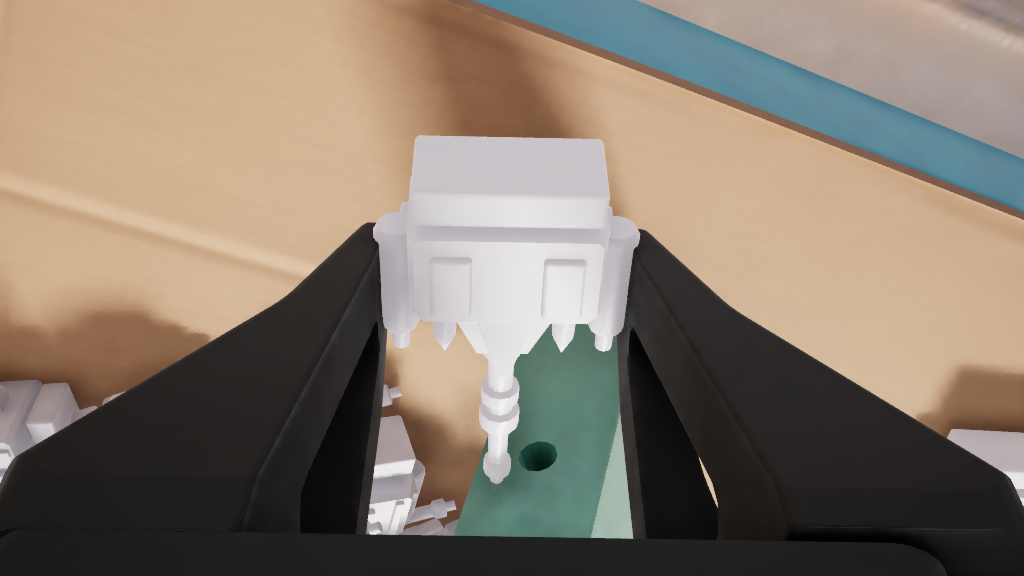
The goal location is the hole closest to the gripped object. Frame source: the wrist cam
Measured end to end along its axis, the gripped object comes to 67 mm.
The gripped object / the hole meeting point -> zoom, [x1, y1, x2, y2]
[340, 296, 620, 576]
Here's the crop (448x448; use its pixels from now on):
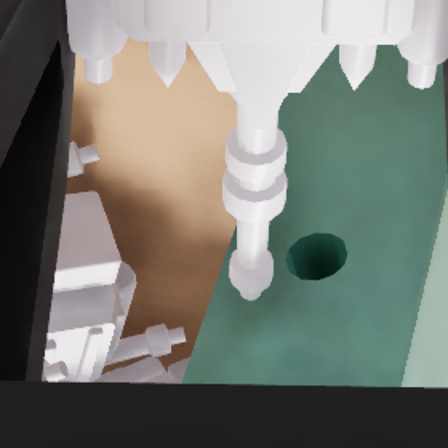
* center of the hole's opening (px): [316, 256]
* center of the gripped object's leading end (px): [250, 291]
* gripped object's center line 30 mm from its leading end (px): [258, 87]
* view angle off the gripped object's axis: 38 degrees
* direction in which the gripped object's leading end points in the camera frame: [-0.03, 0.74, 0.67]
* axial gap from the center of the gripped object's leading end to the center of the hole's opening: 3.1 mm
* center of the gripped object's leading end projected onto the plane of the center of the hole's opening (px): [256, 311]
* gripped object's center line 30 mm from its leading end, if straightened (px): [183, 77]
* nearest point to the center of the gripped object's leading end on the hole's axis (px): [311, 236]
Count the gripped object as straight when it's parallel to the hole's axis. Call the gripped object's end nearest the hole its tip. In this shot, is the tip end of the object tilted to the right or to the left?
It's tilted to the left.
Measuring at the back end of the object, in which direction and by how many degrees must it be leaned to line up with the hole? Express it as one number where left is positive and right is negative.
+12°
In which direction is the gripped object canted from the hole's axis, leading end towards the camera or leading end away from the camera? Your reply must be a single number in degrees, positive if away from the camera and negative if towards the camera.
6
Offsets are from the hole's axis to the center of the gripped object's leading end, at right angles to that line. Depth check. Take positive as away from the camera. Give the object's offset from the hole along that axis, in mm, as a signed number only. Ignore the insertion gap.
-5.1
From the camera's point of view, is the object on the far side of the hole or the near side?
The near side
